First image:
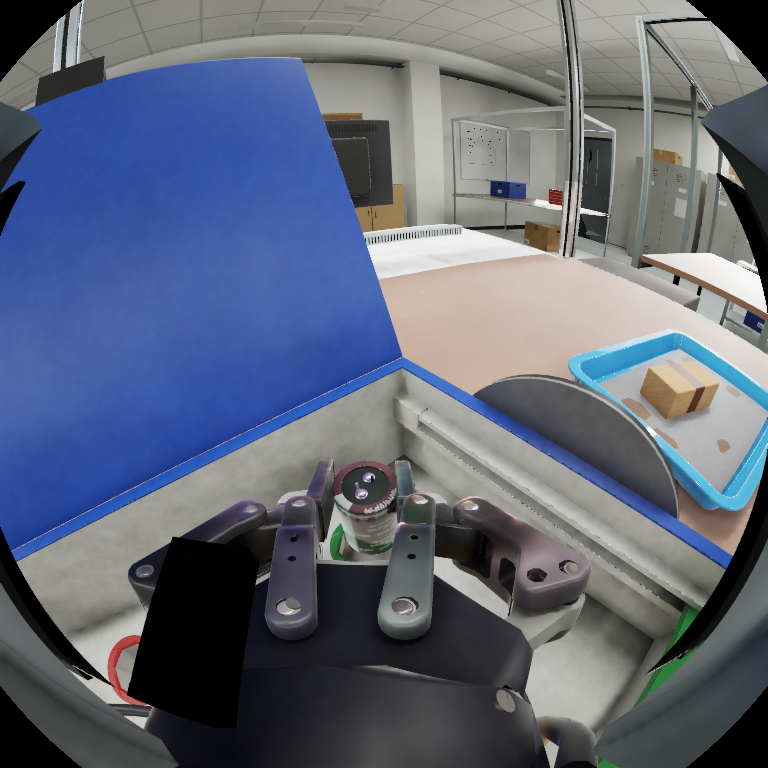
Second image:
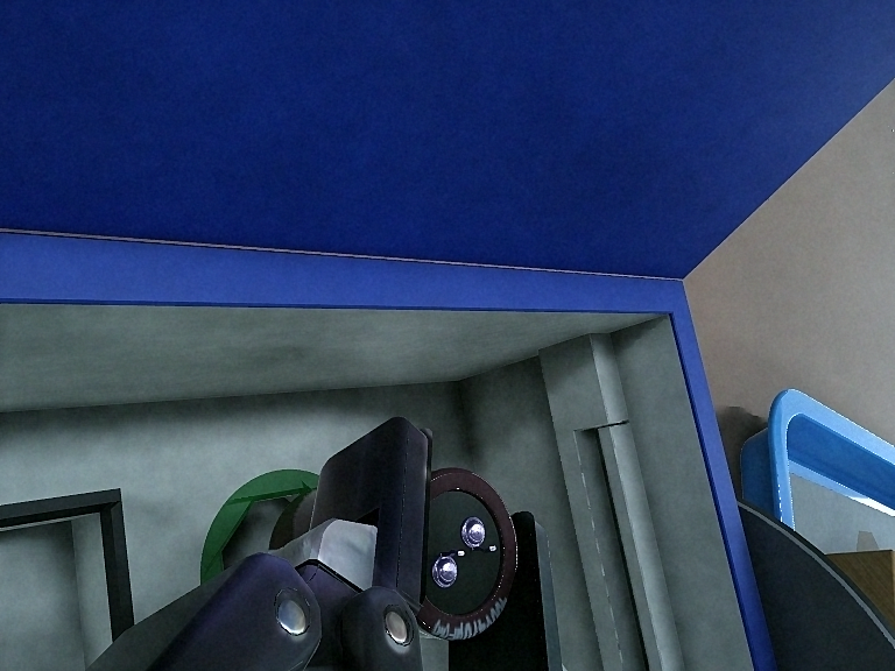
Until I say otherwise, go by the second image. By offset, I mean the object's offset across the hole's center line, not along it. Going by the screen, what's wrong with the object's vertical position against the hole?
It's high

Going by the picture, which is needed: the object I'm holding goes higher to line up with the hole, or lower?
lower

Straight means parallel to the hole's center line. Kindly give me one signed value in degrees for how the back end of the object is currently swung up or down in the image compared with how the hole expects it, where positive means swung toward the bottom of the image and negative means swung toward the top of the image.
+2°

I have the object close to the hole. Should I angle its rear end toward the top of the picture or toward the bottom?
Top

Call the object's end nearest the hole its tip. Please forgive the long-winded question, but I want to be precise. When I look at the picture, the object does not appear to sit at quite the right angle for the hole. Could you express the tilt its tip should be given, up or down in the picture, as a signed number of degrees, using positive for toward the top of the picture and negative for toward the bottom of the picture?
-2°

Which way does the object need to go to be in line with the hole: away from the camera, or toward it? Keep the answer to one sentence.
It needs to go toward the camera.
